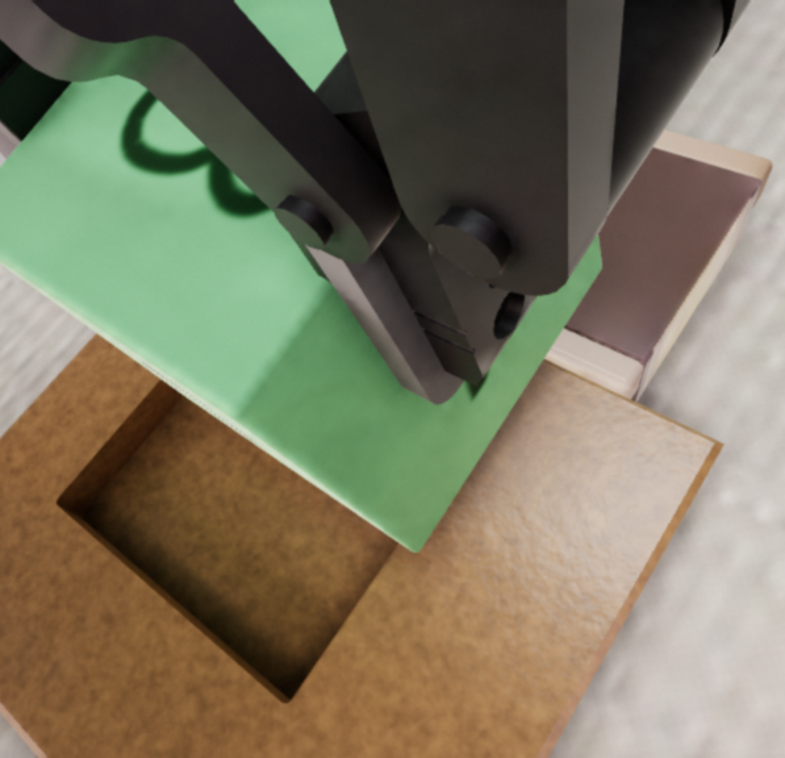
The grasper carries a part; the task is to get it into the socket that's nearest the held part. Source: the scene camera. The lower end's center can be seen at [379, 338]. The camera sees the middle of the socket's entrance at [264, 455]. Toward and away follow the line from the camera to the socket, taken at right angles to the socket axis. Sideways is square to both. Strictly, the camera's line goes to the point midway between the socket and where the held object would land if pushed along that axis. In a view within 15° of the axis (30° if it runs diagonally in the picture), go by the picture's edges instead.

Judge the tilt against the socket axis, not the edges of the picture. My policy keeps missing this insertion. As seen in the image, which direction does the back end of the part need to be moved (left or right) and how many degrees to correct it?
Right, 9 degrees

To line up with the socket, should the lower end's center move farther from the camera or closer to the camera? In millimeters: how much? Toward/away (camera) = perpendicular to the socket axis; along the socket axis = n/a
closer, 6.5 mm

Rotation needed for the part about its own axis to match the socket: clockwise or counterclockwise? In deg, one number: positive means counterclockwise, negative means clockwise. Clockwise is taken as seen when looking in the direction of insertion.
1
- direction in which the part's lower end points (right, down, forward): [0.37, 0.42, 0.83]
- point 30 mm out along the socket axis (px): [210, 390]
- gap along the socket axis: 8.0 mm
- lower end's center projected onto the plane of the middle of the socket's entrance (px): [386, 357]
